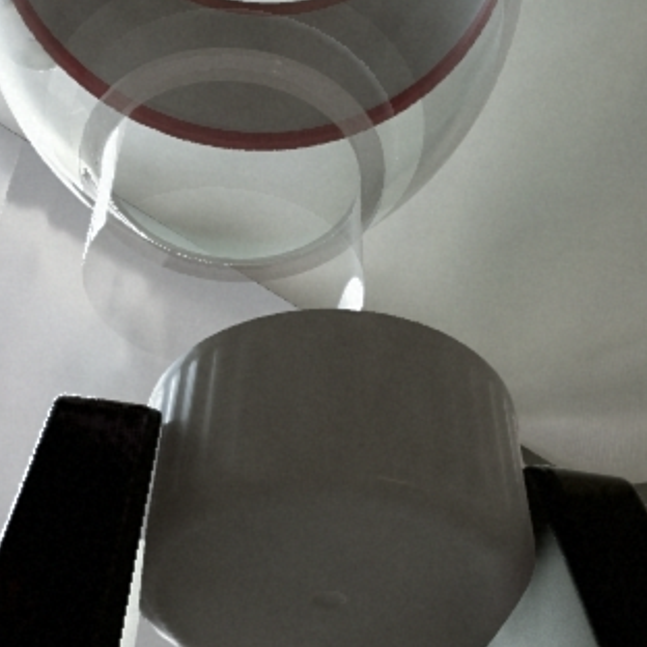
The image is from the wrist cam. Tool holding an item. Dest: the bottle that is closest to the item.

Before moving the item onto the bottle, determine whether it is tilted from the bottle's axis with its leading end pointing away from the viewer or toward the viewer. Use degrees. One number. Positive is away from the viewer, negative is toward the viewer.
7

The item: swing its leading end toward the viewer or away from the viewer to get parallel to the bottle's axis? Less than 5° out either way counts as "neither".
toward
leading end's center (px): (330, 441)
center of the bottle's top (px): (232, 186)
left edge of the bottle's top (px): (77, 181)
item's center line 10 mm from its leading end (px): (329, 561)
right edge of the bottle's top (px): (385, 191)
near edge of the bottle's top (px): (229, 55)
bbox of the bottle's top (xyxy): [77, 57, 384, 286]
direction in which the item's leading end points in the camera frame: [0.03, -0.68, 0.73]
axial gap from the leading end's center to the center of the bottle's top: 27.4 mm
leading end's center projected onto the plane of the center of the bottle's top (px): (325, 189)
